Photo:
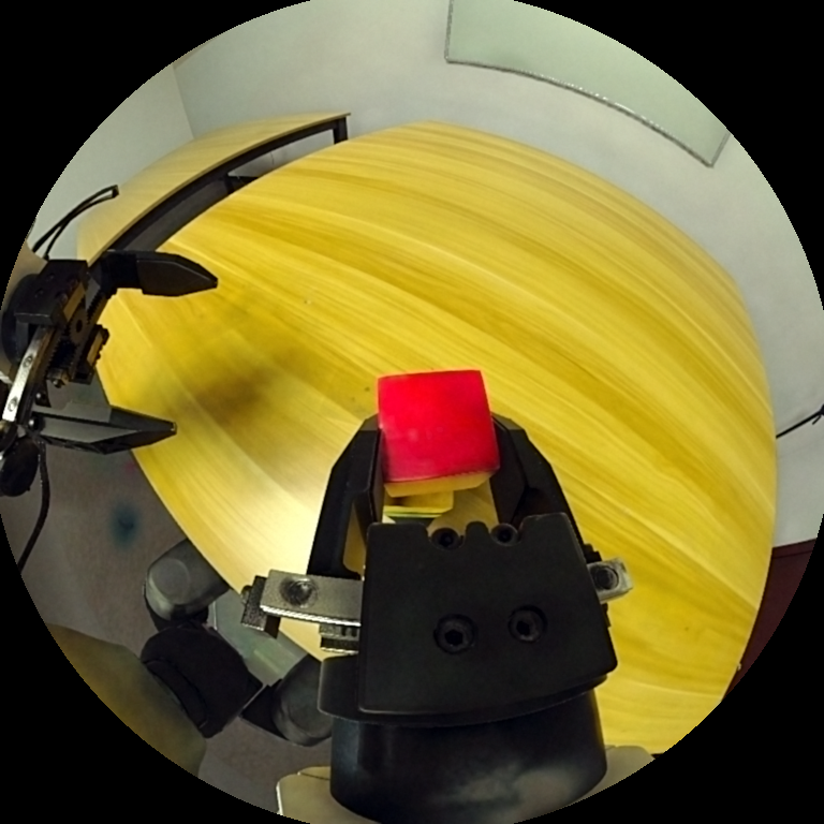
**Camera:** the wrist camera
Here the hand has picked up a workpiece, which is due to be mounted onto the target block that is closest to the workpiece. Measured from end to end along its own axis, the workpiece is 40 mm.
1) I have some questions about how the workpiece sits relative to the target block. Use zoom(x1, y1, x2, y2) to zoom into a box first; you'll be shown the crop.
zoom(330, 350, 540, 560)
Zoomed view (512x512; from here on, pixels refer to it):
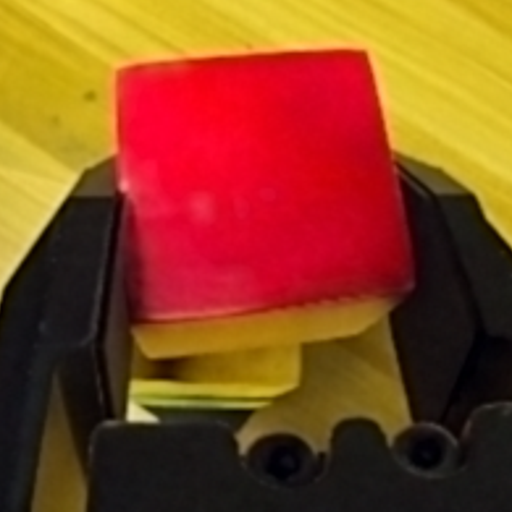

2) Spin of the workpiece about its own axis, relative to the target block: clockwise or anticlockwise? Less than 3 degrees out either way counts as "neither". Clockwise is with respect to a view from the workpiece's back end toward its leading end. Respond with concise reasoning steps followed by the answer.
Across its leading end, its midline runs from (138, 256) to (342, 237)
Matched to the target block, that would run from (138, 244) to (343, 248)
So it's rolled about 7° anticlockwise
Answer: Anticlockwise

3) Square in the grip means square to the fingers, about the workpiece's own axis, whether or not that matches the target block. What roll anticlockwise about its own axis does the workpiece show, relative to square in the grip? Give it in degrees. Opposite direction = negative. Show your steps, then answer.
Across its leading end, its midline runs from (138, 256) to (342, 237)
Square in the fingers, that would run from (138, 246) to (343, 246)
So it's rolled about 5° anticlockwise
Answer: 5

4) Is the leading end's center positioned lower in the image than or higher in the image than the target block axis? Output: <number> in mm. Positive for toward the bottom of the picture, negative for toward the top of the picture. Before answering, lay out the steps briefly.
Leading end at (242, 247), target block at (201, 285)
Gap along the axis ≈ 1.8 mm
Pushed straight on, it lands at (241, 249)
Its miss has a component of 35.7 px toward the top of the picture
Scale that way ≈ 5.05 px/mm
Offset = 35.7 / 5.05 = 7.1 mm
Answer: -7.1

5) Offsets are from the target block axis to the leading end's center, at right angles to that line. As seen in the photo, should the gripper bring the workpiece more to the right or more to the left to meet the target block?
It should bring it more to the left.

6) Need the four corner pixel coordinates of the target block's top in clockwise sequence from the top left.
(105, 186), (300, 192), (304, 386), (93, 382)

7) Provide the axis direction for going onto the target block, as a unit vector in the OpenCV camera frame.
[-0.04, 0.39, 0.92]

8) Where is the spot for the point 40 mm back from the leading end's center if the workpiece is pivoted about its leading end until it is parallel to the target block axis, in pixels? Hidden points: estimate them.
(269, 172)

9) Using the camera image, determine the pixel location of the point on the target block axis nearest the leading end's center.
(201, 283)
